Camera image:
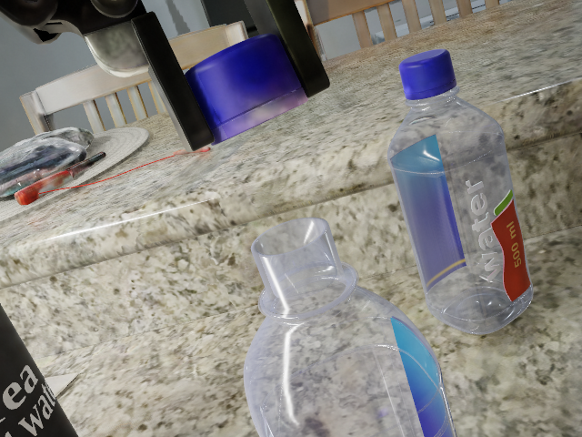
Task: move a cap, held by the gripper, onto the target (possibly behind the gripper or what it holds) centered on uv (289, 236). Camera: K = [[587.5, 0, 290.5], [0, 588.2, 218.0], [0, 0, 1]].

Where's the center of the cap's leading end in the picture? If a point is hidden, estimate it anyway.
(260, 123)
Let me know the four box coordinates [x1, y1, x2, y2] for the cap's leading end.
[212, 100, 308, 146]
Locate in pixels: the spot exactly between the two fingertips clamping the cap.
(258, 120)
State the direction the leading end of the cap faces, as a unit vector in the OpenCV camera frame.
[0.42, 0.89, 0.18]
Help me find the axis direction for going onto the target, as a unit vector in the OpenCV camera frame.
[0.31, 0.88, 0.36]
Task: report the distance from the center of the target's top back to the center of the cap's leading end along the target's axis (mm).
35.5
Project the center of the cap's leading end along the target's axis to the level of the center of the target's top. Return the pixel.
(297, 230)
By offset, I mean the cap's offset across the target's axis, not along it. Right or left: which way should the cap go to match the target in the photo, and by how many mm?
Left, 2.9 mm
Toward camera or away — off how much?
1.7 mm away from the camera.
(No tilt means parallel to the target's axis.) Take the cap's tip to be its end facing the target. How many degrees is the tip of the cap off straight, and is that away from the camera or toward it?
11°, toward the camera
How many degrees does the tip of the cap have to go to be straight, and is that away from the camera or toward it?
11°, away from the camera
